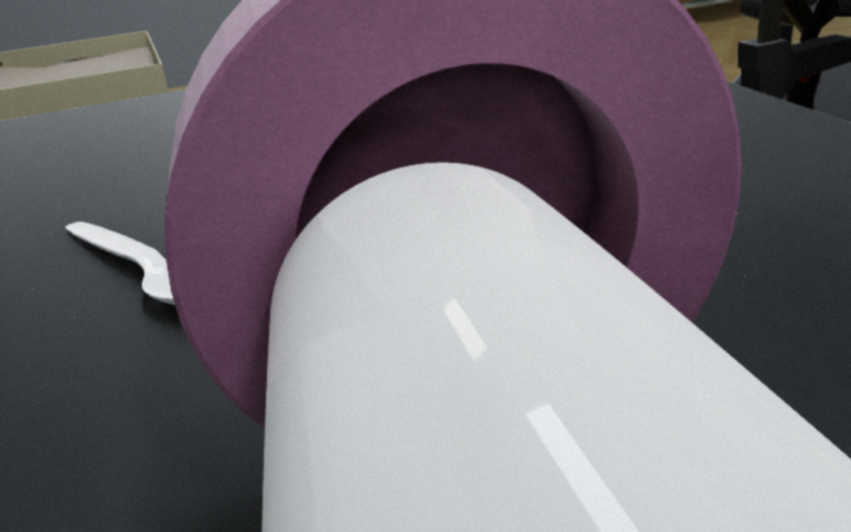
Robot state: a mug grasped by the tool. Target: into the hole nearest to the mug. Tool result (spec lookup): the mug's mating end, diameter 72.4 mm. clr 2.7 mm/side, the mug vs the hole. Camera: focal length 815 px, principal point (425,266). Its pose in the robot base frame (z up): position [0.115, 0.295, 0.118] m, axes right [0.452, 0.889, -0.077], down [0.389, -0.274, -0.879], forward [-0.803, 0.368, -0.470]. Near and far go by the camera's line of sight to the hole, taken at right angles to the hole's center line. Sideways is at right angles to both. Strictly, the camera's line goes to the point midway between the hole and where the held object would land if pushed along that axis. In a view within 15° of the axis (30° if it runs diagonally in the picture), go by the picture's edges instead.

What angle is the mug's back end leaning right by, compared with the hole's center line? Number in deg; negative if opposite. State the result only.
-0.9
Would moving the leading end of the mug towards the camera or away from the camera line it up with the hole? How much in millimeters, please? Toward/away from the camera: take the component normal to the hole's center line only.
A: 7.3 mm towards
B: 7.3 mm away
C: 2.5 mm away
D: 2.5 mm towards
A
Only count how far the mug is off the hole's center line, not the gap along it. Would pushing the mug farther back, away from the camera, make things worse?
Yes
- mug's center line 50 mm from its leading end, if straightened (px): (498,452)
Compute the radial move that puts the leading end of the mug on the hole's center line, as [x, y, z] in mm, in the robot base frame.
[2.7, 11.7, 12.9]
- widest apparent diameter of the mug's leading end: 309 px
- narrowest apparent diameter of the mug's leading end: 262 px
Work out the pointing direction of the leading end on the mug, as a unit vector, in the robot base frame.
[-0.97, 0.24, 0.01]
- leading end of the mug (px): (427,307)
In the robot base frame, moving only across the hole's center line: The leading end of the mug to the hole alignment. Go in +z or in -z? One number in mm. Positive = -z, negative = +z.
-12.9
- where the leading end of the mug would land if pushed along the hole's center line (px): (425,303)
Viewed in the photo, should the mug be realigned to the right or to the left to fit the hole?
Right
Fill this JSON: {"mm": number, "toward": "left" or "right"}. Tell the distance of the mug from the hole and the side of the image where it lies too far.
{"mm": 16.0, "toward": "left"}
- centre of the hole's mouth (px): (474,242)
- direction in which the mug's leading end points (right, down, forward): [-0.22, -0.45, 0.86]
